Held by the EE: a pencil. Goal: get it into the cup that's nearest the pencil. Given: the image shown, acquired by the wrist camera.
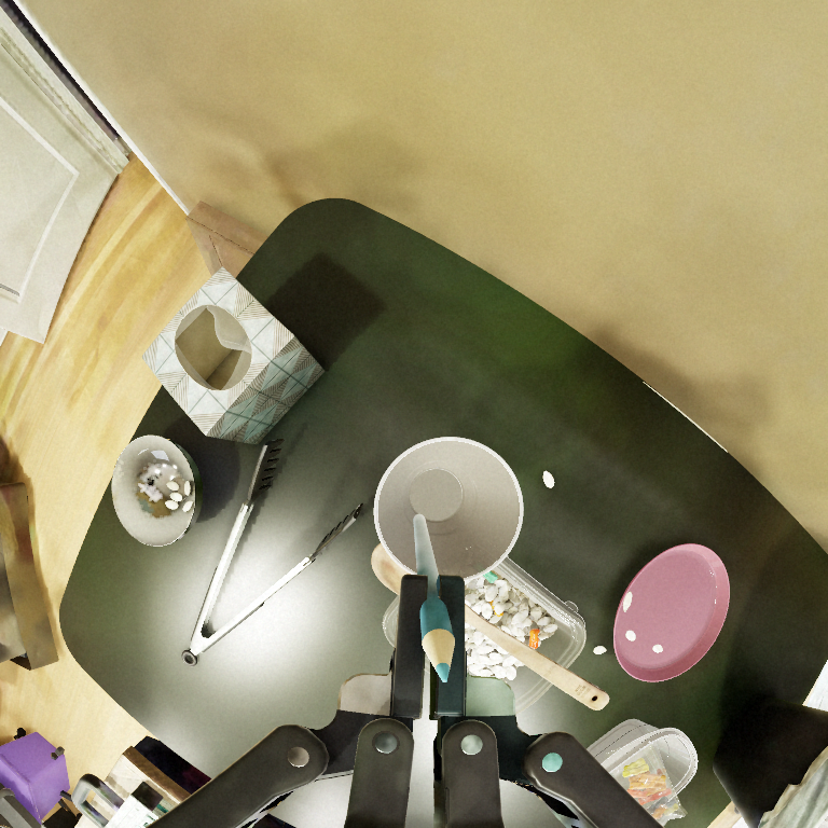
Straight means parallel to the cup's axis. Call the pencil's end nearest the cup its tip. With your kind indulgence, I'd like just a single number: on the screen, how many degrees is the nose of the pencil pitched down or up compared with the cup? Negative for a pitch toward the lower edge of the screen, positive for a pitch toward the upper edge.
+3°
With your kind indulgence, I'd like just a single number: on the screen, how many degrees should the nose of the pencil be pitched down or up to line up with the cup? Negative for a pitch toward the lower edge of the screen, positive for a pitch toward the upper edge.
-3°
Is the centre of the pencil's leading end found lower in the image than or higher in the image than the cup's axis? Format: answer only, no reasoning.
Lower
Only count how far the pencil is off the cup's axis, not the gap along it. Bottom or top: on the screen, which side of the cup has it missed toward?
bottom
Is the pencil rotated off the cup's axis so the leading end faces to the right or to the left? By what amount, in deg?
1° left
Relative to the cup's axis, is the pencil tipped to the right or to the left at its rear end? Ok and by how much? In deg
1° right
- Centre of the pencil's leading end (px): (419,519)
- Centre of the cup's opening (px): (449,511)
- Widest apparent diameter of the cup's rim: 143 px
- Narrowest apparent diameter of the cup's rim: 139 px
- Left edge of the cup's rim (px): (377,511)
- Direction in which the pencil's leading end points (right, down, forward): [-0.01, 0.09, 1.00]
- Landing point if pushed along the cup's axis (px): (418,514)
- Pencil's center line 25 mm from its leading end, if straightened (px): (419,525)
